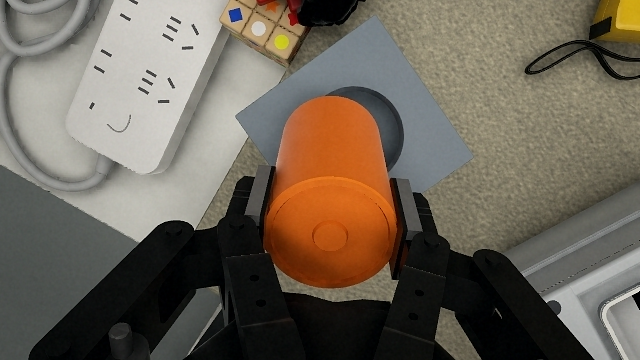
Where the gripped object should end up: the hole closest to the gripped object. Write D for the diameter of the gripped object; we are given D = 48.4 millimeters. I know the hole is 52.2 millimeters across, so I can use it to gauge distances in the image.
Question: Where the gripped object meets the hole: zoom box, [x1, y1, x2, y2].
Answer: [210, 0, 530, 320]
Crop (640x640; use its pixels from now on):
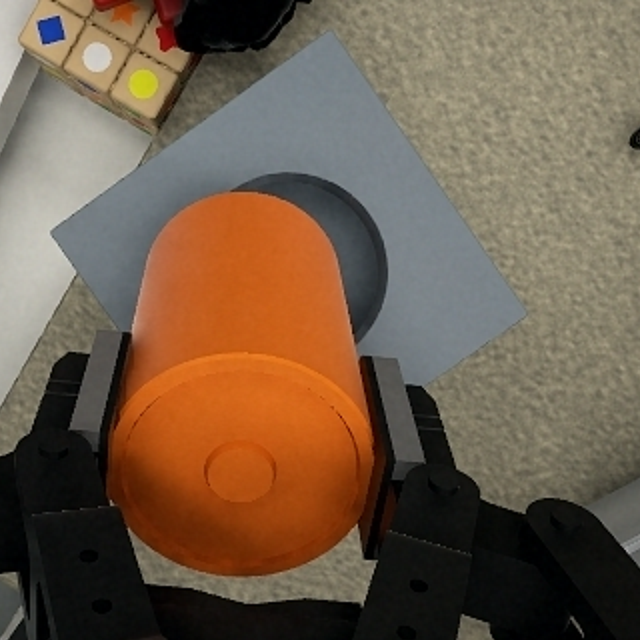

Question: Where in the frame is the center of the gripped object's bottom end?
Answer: (242, 283)

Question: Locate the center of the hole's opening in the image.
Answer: (287, 272)

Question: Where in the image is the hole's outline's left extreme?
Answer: (188, 272)

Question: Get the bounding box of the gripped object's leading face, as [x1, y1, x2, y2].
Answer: [145, 191, 339, 367]

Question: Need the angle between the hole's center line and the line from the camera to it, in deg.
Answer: 3°

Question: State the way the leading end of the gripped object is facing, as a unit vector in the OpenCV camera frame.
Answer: [0.02, -0.49, 0.87]

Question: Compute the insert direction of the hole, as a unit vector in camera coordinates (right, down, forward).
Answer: [0.03, -0.07, 1.00]

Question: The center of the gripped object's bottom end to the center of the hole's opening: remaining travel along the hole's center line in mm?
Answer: Hard to tell from nearly end-on: roughly 0 to 23 mm. A side view would settle it.

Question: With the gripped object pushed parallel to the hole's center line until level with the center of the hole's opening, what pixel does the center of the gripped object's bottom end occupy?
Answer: (242, 284)

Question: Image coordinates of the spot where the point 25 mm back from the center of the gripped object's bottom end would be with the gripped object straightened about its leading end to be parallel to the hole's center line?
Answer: (241, 282)

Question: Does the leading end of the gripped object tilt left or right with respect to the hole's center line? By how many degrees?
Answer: 0°

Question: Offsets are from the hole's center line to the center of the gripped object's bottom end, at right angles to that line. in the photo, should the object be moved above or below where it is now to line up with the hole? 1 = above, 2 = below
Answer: 1

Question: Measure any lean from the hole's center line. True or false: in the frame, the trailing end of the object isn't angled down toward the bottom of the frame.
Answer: False
